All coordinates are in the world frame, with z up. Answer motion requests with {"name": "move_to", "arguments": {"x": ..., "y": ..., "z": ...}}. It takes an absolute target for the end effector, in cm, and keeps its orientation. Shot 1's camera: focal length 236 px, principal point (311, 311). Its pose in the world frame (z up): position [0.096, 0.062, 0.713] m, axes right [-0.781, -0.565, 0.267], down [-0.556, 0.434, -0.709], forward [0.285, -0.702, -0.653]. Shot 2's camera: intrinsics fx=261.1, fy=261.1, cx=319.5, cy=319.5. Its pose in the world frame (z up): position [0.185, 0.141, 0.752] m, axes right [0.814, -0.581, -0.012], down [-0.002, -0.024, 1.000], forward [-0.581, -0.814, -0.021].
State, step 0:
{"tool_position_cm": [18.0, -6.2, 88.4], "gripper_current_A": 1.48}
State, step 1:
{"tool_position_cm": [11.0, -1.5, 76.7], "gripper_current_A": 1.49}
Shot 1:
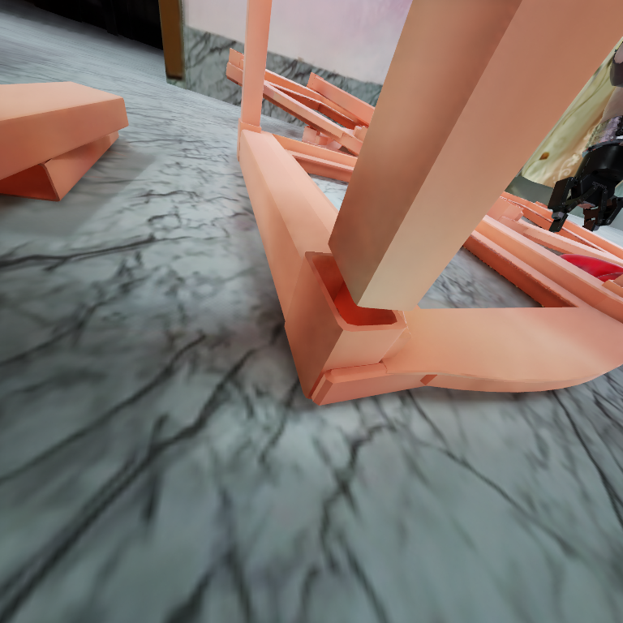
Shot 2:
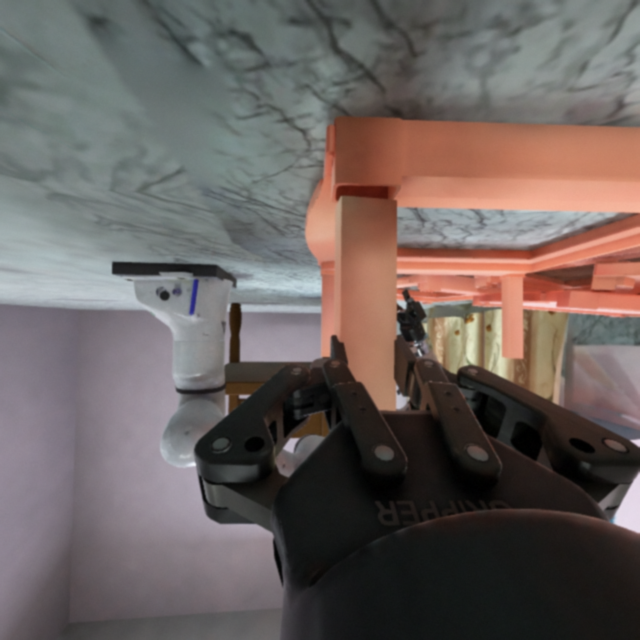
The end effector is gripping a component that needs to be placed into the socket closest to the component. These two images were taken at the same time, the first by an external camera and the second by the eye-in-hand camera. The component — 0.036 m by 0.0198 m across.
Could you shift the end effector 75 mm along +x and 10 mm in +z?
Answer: {"name": "move_to", "arguments": {"x": 18.5, "y": -1.5, "z": 77.7}}
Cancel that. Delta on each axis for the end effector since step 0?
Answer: [-7.0, 4.7, -11.7]
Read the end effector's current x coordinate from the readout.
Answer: 11.0 cm
